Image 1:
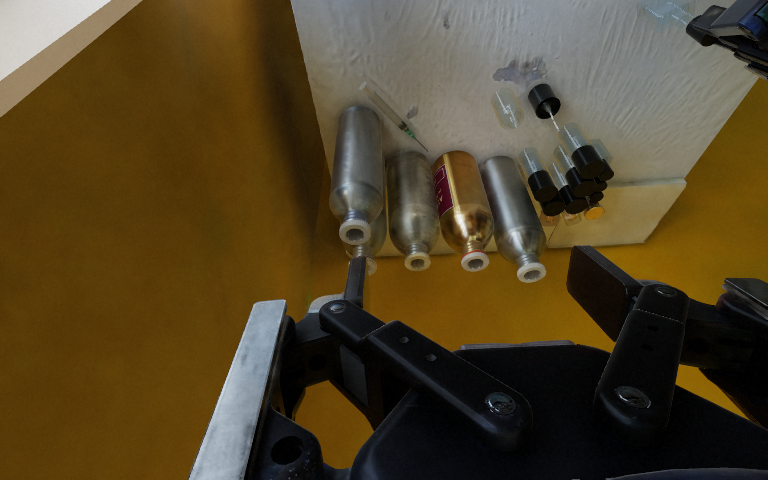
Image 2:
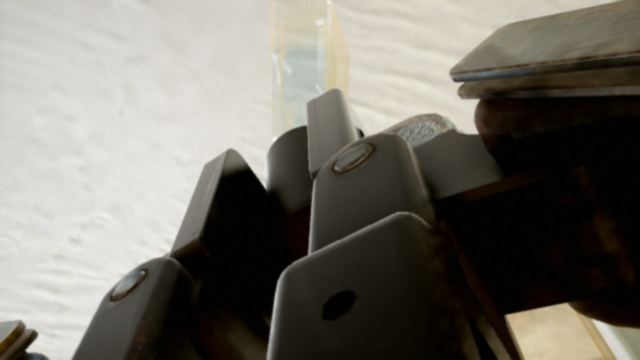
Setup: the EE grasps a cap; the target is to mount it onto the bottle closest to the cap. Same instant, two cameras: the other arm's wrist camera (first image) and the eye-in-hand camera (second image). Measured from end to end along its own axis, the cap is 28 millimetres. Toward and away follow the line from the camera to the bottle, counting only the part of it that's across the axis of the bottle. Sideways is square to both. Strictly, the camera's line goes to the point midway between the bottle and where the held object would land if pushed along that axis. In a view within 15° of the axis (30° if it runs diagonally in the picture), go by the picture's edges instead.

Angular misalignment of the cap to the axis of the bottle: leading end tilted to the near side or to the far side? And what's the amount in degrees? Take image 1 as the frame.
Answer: near side, 2 degrees
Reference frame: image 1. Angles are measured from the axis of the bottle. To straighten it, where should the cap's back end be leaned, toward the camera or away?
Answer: It should be leaned toward the camera.
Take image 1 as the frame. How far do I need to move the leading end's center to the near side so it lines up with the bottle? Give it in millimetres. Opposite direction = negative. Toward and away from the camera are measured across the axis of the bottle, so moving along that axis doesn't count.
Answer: 0.3
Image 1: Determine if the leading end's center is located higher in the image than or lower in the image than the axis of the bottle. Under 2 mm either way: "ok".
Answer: higher
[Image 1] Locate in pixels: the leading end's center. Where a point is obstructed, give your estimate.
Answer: (696, 25)
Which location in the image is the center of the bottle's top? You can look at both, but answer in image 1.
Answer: (682, 21)
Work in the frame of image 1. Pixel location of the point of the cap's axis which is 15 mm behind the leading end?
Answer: (705, 31)
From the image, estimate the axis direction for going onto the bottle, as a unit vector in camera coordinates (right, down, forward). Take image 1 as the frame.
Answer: [-0.02, -0.76, 0.65]
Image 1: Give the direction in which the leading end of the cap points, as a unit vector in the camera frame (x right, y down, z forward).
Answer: [-0.04, -0.78, 0.63]
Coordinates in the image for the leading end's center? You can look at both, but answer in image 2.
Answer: (310, 165)
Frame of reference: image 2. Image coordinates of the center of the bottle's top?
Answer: (313, 135)
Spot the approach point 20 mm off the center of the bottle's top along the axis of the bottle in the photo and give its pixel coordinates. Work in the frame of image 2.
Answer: (320, 179)
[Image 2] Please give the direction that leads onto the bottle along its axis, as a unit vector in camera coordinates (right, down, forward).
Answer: [-0.08, -0.53, 0.84]
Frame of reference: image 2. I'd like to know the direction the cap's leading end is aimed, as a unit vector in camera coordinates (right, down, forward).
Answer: [-0.11, -0.53, 0.84]
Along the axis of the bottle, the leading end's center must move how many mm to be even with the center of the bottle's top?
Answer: 19.5 mm
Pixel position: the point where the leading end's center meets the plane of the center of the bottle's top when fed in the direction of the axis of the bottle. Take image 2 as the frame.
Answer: (305, 124)
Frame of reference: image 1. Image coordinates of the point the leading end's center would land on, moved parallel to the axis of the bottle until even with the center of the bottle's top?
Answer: (686, 18)
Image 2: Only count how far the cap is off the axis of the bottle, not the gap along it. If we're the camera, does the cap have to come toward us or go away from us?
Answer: away from us
